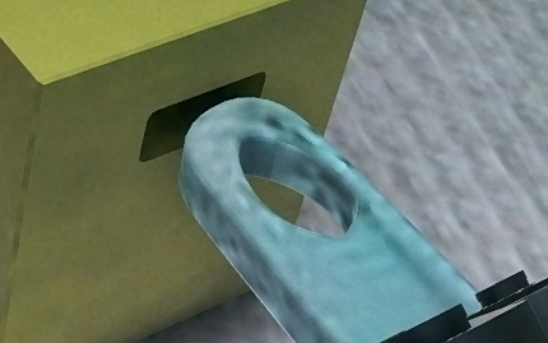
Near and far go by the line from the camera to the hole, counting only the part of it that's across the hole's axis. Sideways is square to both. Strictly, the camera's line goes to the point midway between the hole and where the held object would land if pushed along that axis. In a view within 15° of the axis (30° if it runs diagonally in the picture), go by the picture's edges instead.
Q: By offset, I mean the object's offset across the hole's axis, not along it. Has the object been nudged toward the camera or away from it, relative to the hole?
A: Toward it

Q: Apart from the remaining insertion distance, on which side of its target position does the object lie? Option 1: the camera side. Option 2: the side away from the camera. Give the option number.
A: 1

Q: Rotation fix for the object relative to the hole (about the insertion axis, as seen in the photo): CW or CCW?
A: CW

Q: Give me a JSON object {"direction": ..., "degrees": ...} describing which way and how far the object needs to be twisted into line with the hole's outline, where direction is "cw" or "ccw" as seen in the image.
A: {"direction": "cw", "degrees": 3.5}
